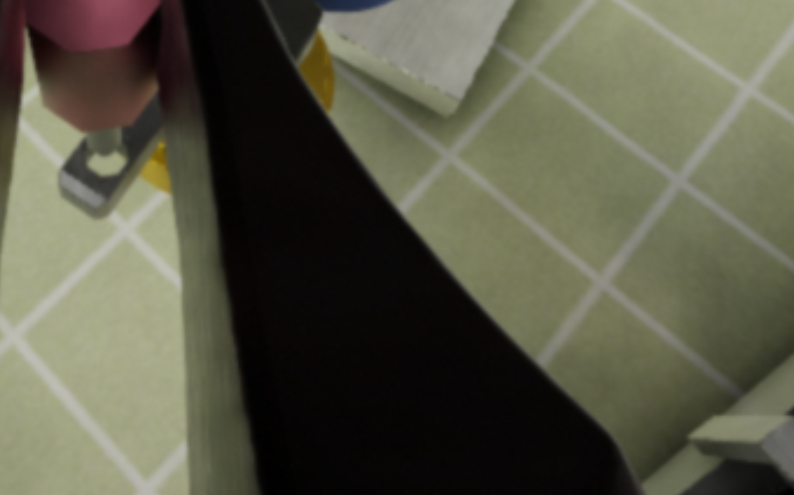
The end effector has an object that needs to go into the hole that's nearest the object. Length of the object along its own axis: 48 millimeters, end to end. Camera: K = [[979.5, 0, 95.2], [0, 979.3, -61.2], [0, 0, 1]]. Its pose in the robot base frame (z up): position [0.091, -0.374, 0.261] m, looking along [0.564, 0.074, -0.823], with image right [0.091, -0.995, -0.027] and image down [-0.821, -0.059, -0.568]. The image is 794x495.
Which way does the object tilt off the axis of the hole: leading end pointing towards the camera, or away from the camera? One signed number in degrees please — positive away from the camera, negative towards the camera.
1
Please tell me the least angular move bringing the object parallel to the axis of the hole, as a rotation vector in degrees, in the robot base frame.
[1, 1, 0]
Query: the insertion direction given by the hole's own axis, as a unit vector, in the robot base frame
[0.00, 0.00, -1.00]
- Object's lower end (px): (104, 150)
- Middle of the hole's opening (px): (106, 153)
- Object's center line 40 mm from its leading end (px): (93, 23)
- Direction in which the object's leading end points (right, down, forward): [0.04, 0.55, 0.83]
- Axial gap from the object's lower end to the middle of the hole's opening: 2.4 mm
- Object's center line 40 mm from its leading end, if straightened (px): (98, 17)
